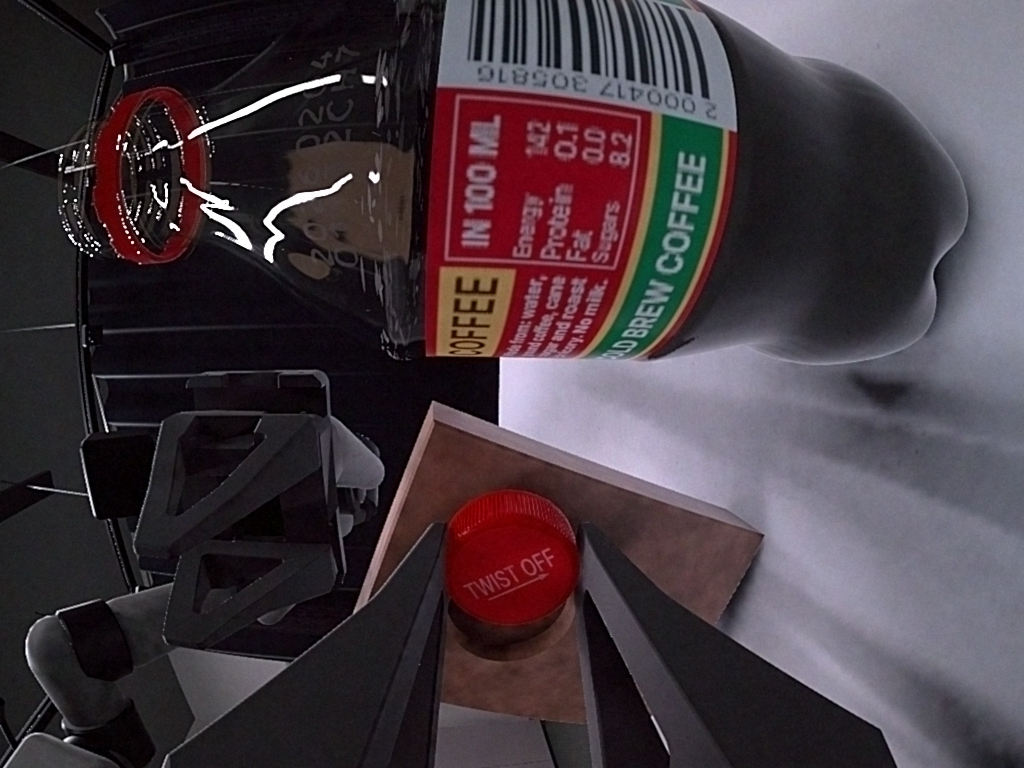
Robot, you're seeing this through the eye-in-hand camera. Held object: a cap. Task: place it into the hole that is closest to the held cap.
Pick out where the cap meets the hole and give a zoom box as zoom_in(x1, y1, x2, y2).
zoom_in(280, 270, 710, 700)
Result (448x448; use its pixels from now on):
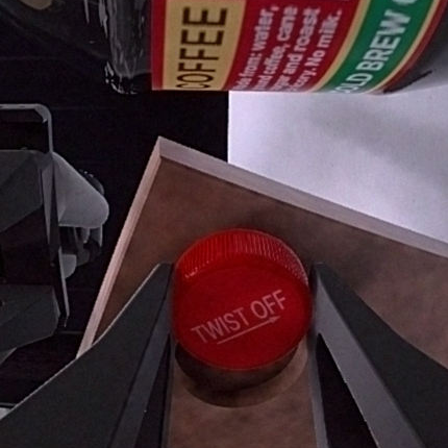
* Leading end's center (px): [238, 288]
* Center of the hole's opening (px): [242, 358]
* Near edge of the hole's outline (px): [224, 304]
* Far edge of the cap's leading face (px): [254, 338]
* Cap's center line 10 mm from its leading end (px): [240, 313]
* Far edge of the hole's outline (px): [258, 404]
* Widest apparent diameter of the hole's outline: 136 px
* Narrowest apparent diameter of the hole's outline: 104 px
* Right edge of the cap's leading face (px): [304, 272]
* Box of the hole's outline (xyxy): [174, 301, 308, 407]
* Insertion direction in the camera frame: [-0.17, -0.14, 0.98]
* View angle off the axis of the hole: 37°
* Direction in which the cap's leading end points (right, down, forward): [-0.04, -0.21, 0.98]
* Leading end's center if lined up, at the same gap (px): [245, 369]
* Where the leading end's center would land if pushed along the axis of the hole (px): [235, 279]
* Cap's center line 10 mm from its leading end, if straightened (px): [246, 310]
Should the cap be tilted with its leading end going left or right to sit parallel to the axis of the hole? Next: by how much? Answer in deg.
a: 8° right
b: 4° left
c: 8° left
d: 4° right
c
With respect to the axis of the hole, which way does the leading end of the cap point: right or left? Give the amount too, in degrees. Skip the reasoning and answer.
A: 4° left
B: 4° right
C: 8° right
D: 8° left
C
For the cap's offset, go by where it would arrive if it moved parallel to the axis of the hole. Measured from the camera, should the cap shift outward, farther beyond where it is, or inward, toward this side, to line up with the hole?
Outward
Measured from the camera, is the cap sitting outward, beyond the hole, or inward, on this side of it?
Inward
